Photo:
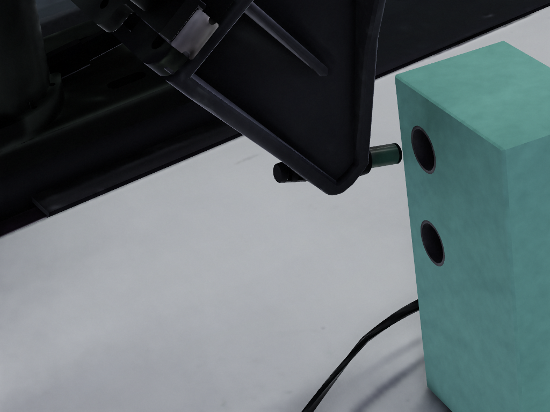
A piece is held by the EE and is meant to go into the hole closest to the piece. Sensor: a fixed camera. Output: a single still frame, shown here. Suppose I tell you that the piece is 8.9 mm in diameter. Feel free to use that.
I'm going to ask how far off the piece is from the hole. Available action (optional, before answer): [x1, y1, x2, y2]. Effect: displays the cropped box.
[350, 90, 450, 190]
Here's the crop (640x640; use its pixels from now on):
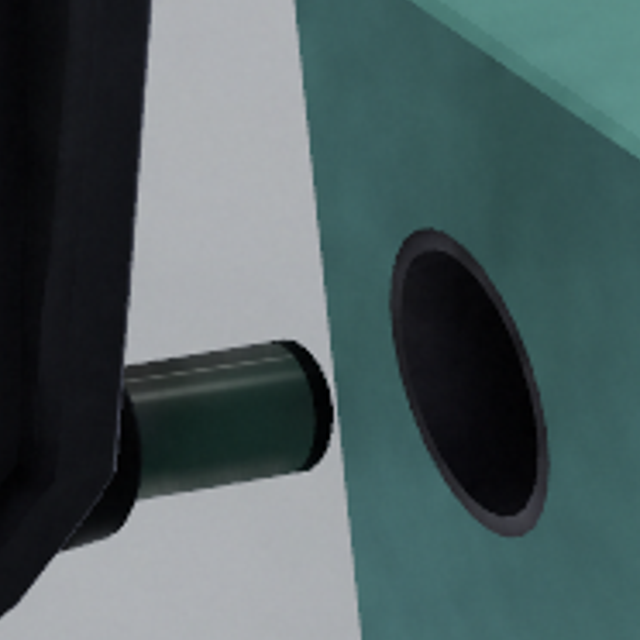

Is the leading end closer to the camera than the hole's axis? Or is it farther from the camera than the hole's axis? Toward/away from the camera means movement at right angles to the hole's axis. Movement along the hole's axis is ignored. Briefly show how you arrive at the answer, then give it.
Leading end at (301, 404), hole at (468, 383)
Gap along the axis ≈ 5.8 mm
Pushed straight in, it lands at (424, 363)
Its miss has a component of 35.3 px farther from the camera
Scale that way ≈ 9.69 px/mm
Offset = 35.3 / 9.69 = 3.6 mm
Answer: Farther

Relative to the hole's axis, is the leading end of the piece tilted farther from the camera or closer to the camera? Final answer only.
Farther

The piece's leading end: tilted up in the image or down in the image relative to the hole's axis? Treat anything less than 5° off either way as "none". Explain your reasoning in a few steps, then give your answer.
Leading end at (301, 404)
10 mm back along its center line: (94, 439)
If it were straight, that would be at (83, 476)
The difference has a component of 32.2 px up in the image
At about 24.72 px/mm, that's 32.2 / 24.72 = 1.3 mm
Its tail end leans asin(1.3 / 10) = 7° that way, so its leading end points down in the image
Answer: Down
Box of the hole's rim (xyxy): [400, 249, 538, 516]
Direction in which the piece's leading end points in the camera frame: [0.87, -0.16, 0.46]
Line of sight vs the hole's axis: 67°
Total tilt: 13°
